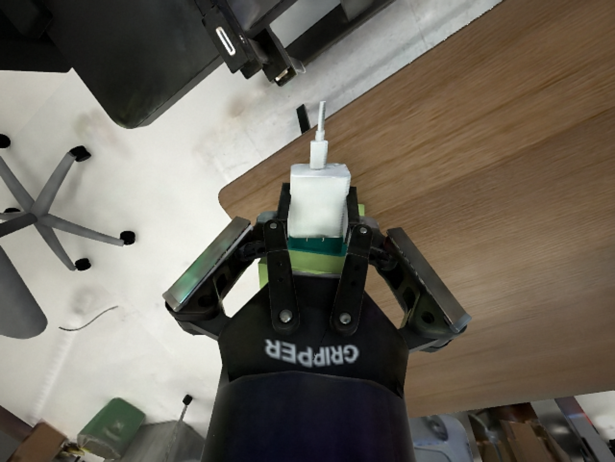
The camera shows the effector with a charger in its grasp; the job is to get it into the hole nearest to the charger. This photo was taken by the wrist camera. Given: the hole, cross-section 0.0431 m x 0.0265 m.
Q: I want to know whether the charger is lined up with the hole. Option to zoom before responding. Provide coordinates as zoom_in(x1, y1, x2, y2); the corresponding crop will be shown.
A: zoom_in(200, 20, 450, 270)
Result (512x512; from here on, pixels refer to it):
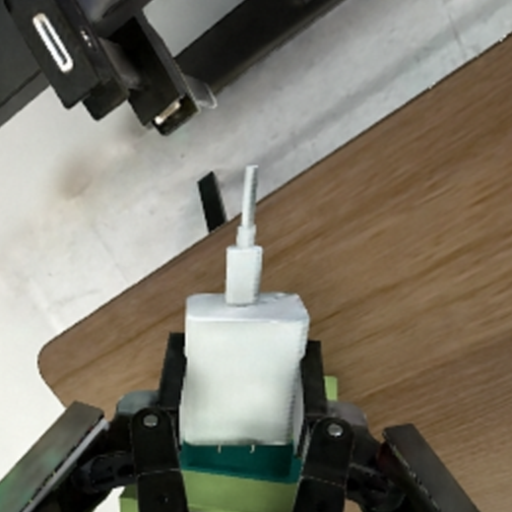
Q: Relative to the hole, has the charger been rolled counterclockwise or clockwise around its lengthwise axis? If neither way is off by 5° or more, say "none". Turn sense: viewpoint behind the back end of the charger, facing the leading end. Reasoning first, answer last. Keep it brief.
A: Across its leading end, its midline runs from (216, 448) to (253, 447)
Matched to the hole, that would run from (216, 445) to (253, 450)
So it's rolled about 16° counterclockwise
Answer: counterclockwise
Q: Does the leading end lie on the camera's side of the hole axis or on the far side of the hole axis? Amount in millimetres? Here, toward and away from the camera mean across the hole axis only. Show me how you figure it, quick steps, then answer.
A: Leading end at (235, 448), hole at (234, 453)
Gap along the axis ≈ 0.9 mm
Pushed straight in, it lands at (234, 449)
Its miss has a component of 3.4 px away from the camera
Scale that way ≈ 1.35 px/mm
Offset = 3.4 / 1.35 = 2.5 mm
Answer: far side, 2.5 mm
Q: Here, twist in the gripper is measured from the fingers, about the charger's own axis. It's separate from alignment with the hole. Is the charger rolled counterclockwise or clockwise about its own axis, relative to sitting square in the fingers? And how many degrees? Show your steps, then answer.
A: Across its leading end, its midline runs from (216, 448) to (253, 447)
Square in the fingers, that would run from (216, 446) to (253, 449)
So it's rolled about 8° counterclockwise
Answer: counterclockwise, 8°
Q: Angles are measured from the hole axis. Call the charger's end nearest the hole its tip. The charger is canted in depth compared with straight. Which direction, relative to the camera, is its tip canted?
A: Away from the camera
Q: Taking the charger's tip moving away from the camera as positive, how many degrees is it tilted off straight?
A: 5°
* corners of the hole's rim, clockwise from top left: (187, 431), (294, 442), (289, 479), (170, 465)
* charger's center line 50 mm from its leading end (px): (243, 324)
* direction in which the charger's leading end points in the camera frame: [-0.04, 0.83, 0.56]
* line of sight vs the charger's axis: 54°
